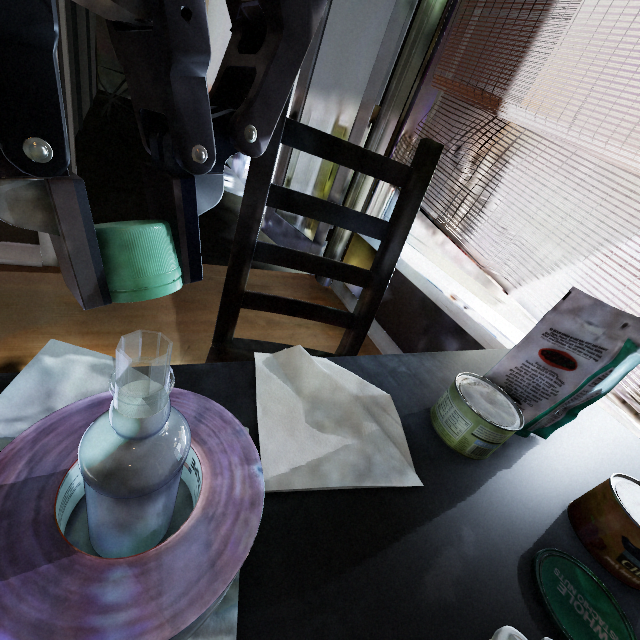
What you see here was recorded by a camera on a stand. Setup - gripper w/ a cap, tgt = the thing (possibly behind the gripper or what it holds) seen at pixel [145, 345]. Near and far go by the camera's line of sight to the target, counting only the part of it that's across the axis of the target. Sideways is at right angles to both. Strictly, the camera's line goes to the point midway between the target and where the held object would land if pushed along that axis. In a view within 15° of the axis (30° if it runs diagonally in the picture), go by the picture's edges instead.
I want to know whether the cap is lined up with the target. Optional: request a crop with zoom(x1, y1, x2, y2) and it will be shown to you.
zoom(10, 200, 240, 430)
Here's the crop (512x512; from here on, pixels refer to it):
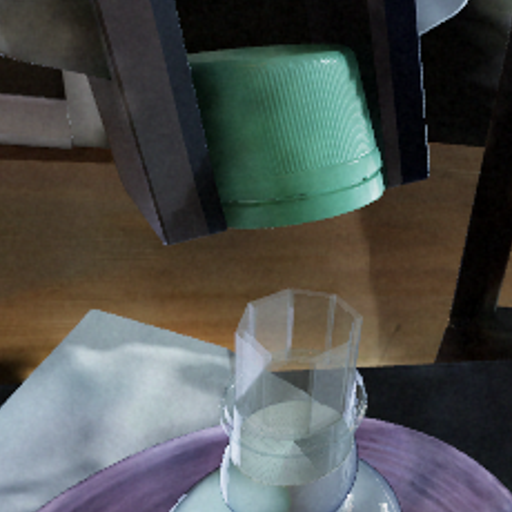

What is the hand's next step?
Tilt the cap's top 16.1° to the right and 18.8° nearer to the camera, pivoting on its bottom. Shift the cap 3.5 mm further from the camera. Then guide it straight on.
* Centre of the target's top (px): (302,323)
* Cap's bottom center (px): (299,202)
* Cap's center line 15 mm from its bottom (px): (273,105)
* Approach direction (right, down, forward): [-0.34, 0.78, 0.52]
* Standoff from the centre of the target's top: 28.9 mm
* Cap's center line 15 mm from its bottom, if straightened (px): (304,116)
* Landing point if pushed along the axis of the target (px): (291,336)
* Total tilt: 24.5°
